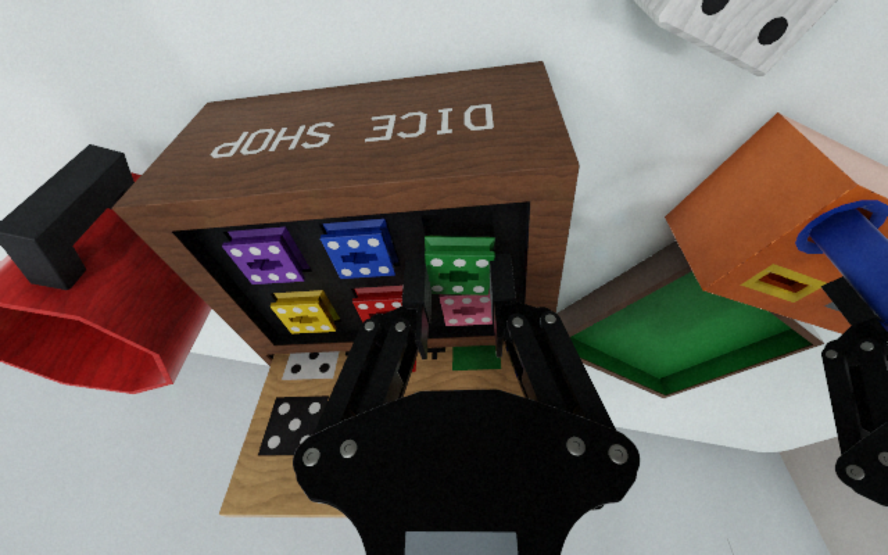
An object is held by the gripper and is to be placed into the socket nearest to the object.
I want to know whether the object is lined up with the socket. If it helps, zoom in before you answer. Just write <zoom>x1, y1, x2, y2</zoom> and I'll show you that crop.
<zoom>360, 170, 510, 320</zoom>
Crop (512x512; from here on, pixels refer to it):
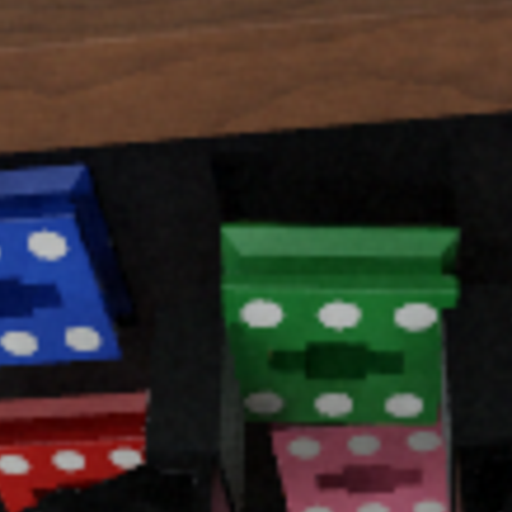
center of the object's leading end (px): [336, 286]
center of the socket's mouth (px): [340, 232]
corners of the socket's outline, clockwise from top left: [207, 153], [452, 133], [459, 303], [244, 318]
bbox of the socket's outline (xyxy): [207, 133, 459, 318]
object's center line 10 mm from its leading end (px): [336, 354]
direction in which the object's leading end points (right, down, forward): [0.02, -0.80, 0.60]

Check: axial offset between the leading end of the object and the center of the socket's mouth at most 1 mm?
no
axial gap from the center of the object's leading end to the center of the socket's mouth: 9 mm
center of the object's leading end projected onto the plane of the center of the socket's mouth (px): [336, 232]

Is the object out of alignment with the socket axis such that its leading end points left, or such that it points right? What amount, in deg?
left, 0.3°

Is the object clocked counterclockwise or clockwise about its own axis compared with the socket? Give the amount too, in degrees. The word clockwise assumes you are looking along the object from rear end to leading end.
clockwise, 7.6°

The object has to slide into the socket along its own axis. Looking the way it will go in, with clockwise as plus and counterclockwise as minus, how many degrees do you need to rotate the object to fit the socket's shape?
-7.6°

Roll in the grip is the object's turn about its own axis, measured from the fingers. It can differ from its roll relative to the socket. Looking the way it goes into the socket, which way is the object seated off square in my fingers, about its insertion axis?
Clockwise

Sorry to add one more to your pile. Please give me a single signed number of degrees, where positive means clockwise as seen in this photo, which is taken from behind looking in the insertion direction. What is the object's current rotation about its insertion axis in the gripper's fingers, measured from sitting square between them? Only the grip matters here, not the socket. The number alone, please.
5.8

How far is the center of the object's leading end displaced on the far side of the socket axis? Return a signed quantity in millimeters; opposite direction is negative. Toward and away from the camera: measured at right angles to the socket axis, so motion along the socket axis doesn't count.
0

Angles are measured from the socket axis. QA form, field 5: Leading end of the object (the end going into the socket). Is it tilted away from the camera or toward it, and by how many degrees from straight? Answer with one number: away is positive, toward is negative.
-3.7°
